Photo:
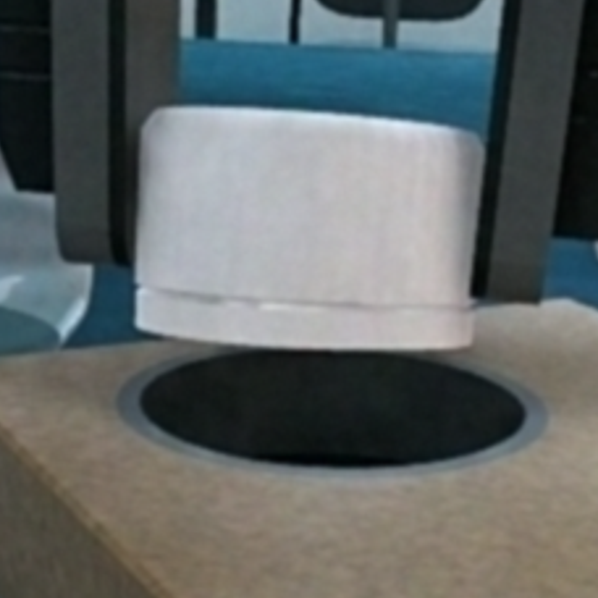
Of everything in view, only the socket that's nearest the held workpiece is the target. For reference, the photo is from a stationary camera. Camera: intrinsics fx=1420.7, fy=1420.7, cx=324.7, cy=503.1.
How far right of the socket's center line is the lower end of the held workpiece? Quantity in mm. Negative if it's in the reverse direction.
-3.2
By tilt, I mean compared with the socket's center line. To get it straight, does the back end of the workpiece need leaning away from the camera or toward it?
Toward the camera
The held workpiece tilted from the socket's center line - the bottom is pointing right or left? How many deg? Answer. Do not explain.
2° left
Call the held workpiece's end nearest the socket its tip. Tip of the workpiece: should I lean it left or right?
Right.
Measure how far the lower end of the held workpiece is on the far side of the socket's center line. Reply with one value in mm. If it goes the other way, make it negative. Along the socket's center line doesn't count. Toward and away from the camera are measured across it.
0.7
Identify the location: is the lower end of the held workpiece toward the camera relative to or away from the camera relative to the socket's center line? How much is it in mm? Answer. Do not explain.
0.7 mm away
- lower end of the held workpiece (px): (302, 339)
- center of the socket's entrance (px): (333, 401)
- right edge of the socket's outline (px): (526, 409)
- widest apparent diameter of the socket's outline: 387 px
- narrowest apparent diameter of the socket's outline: 120 px
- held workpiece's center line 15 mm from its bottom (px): (314, 180)
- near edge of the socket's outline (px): (332, 470)
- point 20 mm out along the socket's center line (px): (342, 195)
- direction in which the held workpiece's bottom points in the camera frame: [-0.08, 0.98, 0.21]
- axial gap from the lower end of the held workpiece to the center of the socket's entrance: 5.9 mm
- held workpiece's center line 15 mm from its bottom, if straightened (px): (308, 182)
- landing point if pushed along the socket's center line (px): (300, 397)
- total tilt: 10°
